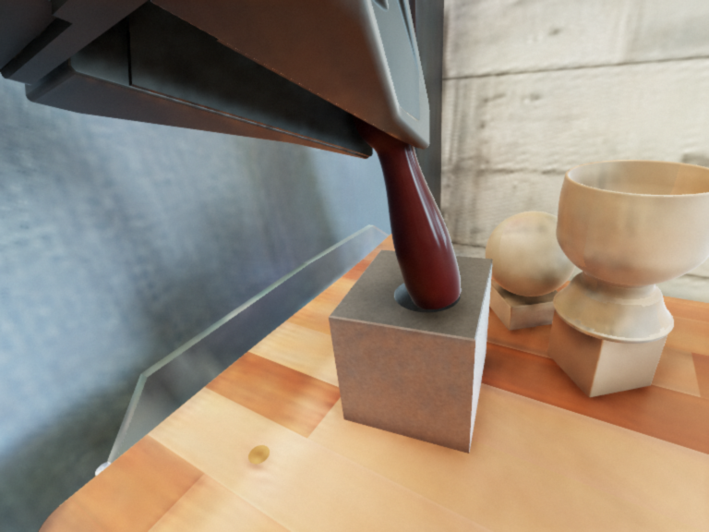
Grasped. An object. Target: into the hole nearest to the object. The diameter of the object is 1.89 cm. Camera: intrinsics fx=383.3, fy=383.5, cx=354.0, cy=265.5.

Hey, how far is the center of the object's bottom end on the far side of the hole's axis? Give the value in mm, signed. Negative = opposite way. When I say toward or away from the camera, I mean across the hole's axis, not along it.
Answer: -7.2
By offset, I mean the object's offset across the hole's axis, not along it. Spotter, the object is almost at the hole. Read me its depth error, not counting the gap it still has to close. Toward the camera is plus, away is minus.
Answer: +7.2 mm
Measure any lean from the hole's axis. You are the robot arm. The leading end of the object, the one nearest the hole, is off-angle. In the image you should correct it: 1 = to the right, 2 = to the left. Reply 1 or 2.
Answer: 2
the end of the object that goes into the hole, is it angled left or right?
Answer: right
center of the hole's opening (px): [426, 294]
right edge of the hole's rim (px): [460, 294]
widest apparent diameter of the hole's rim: 66 px
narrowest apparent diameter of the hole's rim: 34 px
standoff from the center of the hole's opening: 3.6 mm
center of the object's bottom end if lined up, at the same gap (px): [426, 285]
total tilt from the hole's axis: 13 degrees
